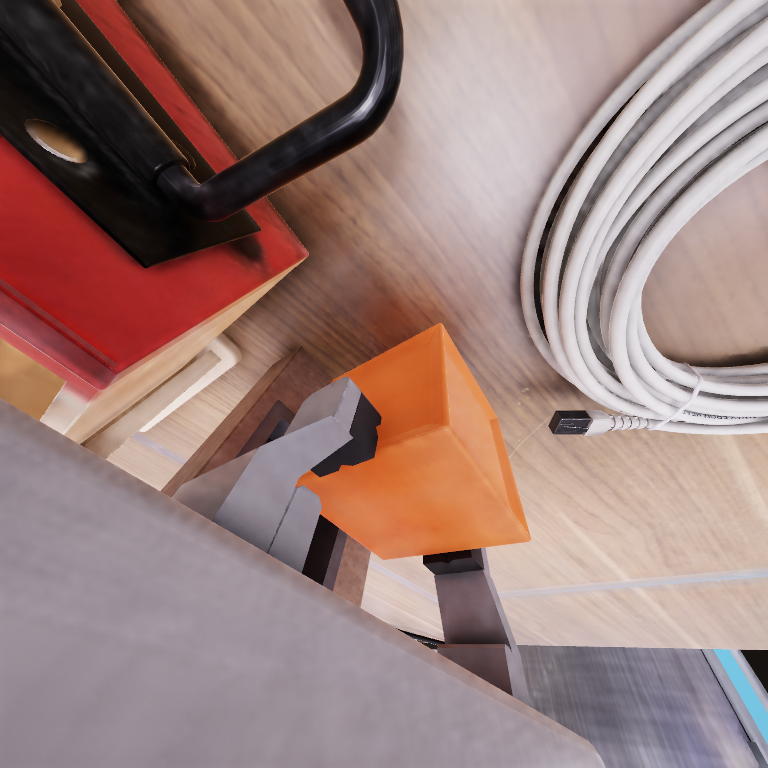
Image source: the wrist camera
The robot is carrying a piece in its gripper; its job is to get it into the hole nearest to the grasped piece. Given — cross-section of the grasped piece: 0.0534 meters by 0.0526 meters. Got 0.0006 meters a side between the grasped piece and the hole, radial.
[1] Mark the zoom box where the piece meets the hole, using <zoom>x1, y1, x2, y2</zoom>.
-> <zoom>150, 290, 560, 700</zoom>
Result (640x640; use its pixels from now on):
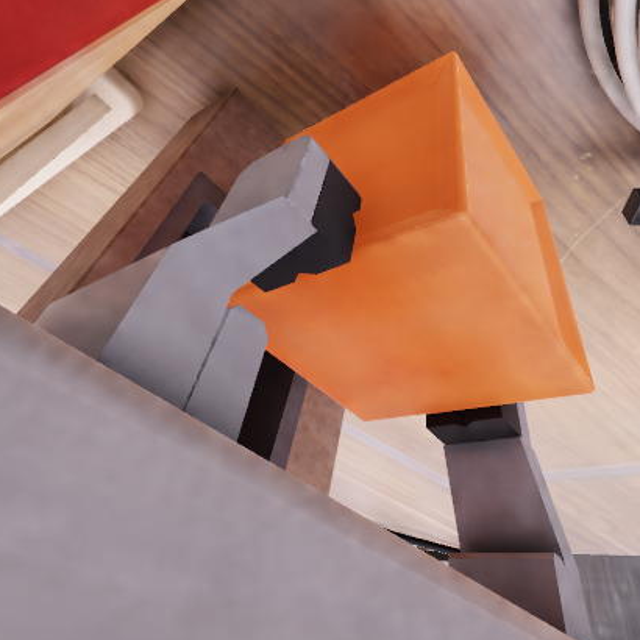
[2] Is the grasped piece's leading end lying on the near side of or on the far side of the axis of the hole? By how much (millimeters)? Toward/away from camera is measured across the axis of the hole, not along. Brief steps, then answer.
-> Leading end at [319, 270], hole at [232, 328]
Gap along the axis ≈ 30.8 mm
Pushed straight in, it lands at [241, 295]
Its miss has a component of 14.5 px to the far side
Scale that way ≈ 2.82 px/mm
Offset = 14.5 / 2.82 = 5.1 mm
Answer: Far side, 5.1 mm
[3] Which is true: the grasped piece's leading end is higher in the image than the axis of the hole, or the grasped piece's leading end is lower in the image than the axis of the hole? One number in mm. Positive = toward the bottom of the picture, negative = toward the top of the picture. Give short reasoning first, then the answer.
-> Leading end at [319, 270], hole at [232, 328]
Gap along the axis ≈ 30.8 mm
Pushed straight in, it lands at [241, 295]
Its miss has a component of 30.1 px toward the top of the picture
Scale that way ≈ 3.62 px/mm
Offset = 30.1 / 3.62 = 8.3 mm
Answer: -8.3
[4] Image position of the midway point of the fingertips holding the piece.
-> [400, 276]
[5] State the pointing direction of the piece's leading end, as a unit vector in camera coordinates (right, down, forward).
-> [-0.81, 0.39, 0.43]
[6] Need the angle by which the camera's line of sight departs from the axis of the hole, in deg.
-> 40°
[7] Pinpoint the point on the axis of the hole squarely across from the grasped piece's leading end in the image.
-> [314, 307]
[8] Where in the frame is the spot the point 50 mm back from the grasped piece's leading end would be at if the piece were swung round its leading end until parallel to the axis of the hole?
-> [500, 214]
